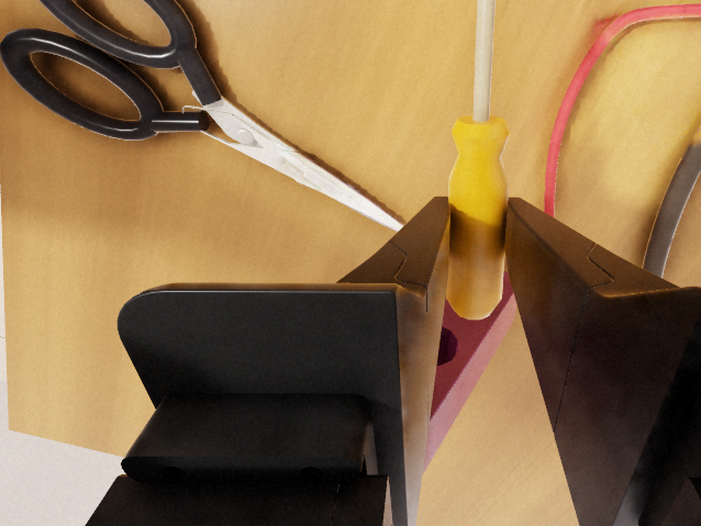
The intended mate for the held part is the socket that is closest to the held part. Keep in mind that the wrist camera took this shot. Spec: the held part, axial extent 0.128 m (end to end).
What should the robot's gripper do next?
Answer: Swing the held part's tail end 5° right and 3° to the near side, pivoting on its leading end. Move the held part 11.9 mm left and 6.2 mm to the far side. Then push it straight in.
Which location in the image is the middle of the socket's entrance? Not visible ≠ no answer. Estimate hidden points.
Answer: x=431, y=343
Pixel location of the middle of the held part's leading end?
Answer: x=472, y=309
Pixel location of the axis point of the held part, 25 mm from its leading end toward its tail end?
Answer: x=476, y=237
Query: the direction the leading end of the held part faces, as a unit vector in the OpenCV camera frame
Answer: [0.00, 0.92, 0.39]
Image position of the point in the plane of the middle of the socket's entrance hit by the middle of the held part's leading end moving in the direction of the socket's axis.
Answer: x=463, y=363
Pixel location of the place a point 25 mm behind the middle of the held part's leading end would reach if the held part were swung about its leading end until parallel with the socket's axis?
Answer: x=484, y=240
